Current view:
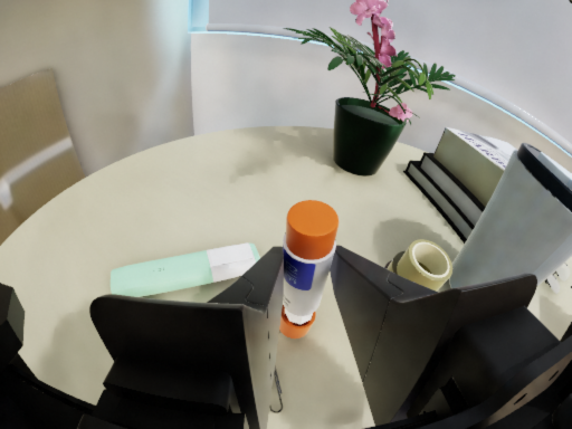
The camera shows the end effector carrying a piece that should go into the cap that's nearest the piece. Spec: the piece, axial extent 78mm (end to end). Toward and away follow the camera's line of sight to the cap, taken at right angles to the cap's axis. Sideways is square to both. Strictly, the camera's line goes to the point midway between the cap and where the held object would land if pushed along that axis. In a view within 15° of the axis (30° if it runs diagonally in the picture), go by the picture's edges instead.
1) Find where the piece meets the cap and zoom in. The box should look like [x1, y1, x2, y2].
[260, 240, 380, 360]
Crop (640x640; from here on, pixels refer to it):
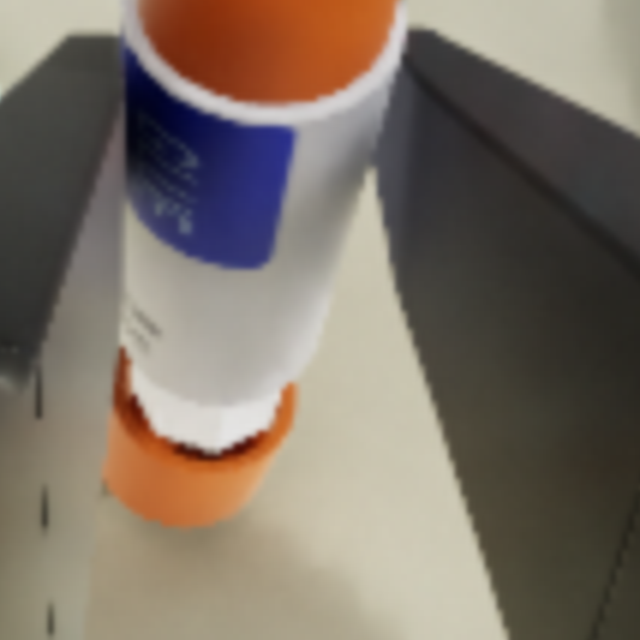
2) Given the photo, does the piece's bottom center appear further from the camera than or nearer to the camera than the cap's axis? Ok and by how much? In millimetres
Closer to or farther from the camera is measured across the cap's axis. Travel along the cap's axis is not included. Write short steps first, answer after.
Bottom at (208, 380), cap at (204, 388)
Gap along the axis ≈ 5.7 mm
Pushed straight in, it lands at (200, 402)
Its miss has a component of 14.8 px nearer to the camera
Scale that way ≈ 7.74 px/mm
Offset = 14.8 / 7.74 = 1.9 mm
Answer: nearer, 1.9 mm
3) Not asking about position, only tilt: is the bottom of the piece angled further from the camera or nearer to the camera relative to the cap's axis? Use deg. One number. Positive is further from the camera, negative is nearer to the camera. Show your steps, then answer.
If it were straight, the piece would be seen about 28° from end-on
It's seen about 24° from end-on
Its back end leans 28 - 24 = 4° nearer to the camera, so its bottom points further from the camera
Answer: 4
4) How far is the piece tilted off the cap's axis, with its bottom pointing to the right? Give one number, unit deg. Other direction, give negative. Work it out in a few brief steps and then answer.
Bottom at (208, 380)
50 mm back along its center line: (248, 122)
If it were straight, that would be at (312, 106)
The difference has a component of 54.4 px to the left
At about 12.47 px/mm, that's 54.4 / 12.47 = 4.4 mm
Its back end leans asin(4.4 / 50) = 5° that way, so its bottom points to the right
Answer: 5
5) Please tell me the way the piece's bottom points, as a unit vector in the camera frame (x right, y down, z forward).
[-0.02, 0.71, 0.70]
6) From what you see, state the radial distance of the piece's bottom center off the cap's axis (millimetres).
1.9 mm
